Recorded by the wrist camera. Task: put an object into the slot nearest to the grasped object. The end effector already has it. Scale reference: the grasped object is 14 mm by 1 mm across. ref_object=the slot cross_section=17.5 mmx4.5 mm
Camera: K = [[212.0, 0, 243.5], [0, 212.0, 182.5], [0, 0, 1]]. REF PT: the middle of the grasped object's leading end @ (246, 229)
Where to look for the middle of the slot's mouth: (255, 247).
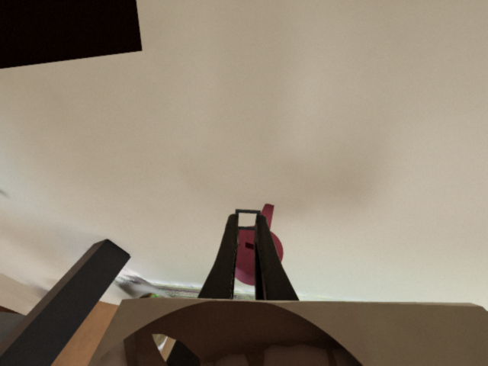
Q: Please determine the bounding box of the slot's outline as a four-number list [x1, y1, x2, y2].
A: [243, 241, 267, 253]

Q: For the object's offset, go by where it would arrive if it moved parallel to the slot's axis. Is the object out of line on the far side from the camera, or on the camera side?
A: On the camera side, 11 mm.

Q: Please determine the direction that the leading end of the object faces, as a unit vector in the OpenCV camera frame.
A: [-0.05, 0.70, 0.71]

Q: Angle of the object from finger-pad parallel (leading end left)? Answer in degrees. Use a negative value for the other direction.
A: 0

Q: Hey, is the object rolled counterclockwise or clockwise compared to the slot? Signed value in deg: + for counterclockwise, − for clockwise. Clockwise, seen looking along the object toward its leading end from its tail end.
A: 17

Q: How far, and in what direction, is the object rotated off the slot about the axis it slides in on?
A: 17 degrees counterclockwise

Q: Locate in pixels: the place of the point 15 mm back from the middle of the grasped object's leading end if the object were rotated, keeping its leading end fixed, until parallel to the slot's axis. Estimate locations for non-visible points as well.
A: (247, 212)

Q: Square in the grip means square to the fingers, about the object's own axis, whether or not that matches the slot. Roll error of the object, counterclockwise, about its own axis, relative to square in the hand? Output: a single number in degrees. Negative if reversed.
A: -1

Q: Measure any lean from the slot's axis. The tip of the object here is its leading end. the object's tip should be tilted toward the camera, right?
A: yes

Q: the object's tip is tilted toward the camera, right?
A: no

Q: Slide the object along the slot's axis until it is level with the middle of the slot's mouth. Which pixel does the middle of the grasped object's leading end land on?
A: (243, 259)

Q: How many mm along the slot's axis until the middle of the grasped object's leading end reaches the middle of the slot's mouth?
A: 35 mm
